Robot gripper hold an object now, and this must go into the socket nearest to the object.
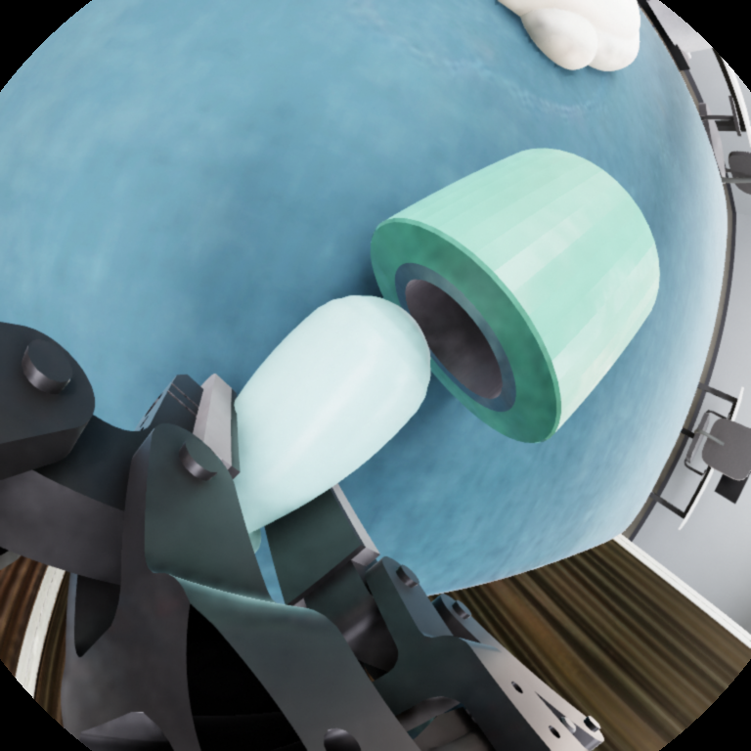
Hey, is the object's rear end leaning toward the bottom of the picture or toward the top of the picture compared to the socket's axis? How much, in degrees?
Down, 7°
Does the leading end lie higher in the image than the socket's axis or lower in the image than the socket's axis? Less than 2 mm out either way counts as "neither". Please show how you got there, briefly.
Leading end at [410, 318], socket at [450, 342]
Gap along the axis ≈ 4.4 mm
Pushed straight in, it lands at [424, 307]
Its miss has a component of 43.4 px toward the top of the picture
Scale that way ≈ 4.33 px/mm
Offset = 43.4 / 4.33 = 10.0 mm
Answer: Higher
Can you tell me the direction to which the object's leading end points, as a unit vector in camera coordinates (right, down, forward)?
[0.71, -0.70, 0.09]
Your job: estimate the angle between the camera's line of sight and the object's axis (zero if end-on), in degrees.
73°
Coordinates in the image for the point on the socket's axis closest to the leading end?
[436, 353]
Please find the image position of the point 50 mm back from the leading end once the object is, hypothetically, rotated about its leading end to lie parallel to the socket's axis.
[235, 452]
